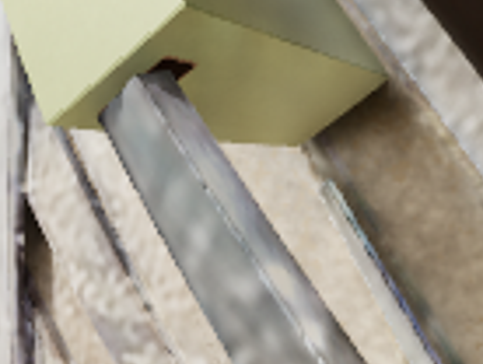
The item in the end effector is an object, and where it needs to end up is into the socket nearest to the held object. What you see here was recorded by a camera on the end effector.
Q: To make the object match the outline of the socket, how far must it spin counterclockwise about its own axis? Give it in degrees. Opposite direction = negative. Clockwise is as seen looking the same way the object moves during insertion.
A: -16
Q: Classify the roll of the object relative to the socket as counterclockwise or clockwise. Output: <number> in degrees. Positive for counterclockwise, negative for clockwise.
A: 16
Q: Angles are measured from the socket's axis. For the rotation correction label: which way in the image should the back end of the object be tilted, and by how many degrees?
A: Left, 5°
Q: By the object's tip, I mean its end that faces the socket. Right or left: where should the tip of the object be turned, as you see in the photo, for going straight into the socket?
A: right
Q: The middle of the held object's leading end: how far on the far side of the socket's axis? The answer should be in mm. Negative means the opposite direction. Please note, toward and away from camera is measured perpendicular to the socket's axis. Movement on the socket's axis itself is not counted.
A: -3.5
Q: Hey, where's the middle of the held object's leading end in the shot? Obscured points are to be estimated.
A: (130, 90)
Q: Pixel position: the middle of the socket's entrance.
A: (149, 88)
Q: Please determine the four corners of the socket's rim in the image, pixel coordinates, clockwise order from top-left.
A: (101, 110), (164, 57), (196, 65), (135, 115)
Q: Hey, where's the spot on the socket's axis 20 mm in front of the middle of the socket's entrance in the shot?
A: (198, 188)
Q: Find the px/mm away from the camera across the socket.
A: 2.5
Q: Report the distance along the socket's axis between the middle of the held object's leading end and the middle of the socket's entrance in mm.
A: 0.7 mm
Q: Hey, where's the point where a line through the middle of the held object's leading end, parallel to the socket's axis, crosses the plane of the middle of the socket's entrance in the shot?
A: (129, 87)
